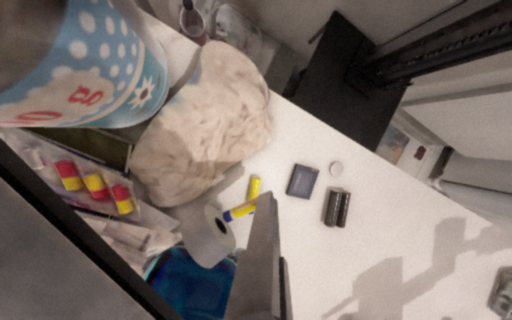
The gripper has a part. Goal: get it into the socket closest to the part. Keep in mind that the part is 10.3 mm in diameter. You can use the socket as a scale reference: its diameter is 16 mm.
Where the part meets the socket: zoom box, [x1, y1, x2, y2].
[180, 160, 280, 260]
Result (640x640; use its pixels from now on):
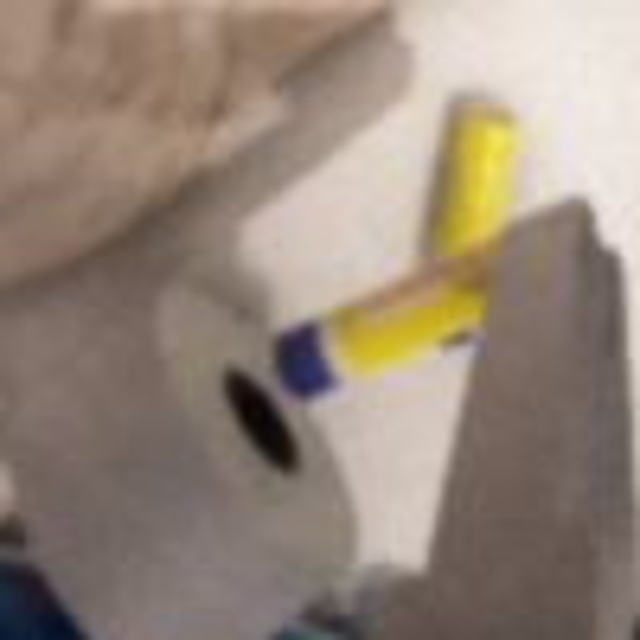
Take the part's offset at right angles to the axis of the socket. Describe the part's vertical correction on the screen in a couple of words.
Move it down
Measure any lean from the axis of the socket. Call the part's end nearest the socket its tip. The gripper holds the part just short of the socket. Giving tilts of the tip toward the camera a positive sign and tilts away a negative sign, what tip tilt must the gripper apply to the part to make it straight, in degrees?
+10°
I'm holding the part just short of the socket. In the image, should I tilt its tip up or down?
Down
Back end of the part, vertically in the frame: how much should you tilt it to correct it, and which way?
13°, up
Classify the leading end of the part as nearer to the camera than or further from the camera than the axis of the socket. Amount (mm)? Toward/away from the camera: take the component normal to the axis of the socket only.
Unclear from this view: somewhere between 9.0 mm nearer and 3.0 mm further. I'd look again from closer, or from another side.
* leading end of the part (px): (282, 371)
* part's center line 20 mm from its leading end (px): (404, 316)
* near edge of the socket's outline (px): (247, 432)
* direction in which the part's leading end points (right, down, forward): [-0.89, 0.44, 0.13]
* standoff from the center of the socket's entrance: 6.7 mm
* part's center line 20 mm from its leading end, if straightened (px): (393, 284)
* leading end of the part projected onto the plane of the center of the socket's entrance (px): (244, 401)
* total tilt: 16°
